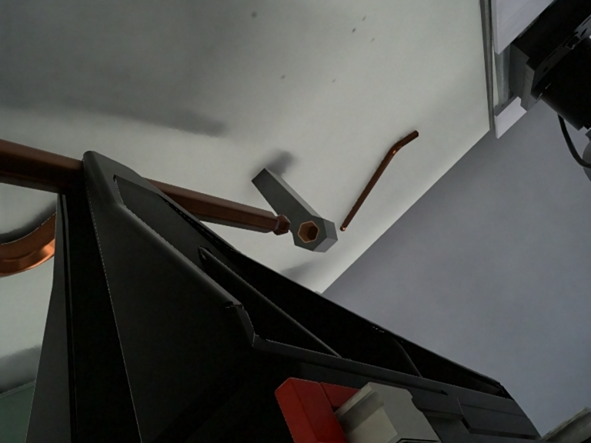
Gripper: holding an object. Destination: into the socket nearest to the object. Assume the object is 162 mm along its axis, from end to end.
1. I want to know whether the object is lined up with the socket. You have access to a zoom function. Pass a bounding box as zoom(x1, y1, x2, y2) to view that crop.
zoom(230, 180, 350, 300)
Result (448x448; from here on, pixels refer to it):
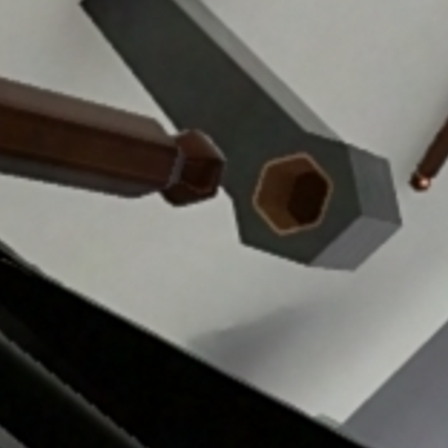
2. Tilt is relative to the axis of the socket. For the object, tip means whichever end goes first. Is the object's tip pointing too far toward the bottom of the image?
Yes
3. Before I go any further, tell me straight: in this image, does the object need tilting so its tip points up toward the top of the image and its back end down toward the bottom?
Yes
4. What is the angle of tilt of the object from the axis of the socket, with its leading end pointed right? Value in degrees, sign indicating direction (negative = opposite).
13
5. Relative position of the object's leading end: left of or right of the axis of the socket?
right
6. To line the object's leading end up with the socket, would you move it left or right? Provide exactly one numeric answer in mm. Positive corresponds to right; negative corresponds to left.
-3
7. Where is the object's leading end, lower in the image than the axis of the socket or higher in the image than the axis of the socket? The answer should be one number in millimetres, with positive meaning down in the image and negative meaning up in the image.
1
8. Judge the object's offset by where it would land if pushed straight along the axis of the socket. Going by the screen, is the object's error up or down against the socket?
The error is down on the screen.
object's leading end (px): x=204, y=173
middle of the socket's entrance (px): x=292, y=193
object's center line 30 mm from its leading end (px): x=47, y=135
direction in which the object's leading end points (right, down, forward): [0.48, 0.13, 0.87]
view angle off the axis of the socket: 15°
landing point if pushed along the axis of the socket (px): x=315, y=201
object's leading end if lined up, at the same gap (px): x=177, y=164
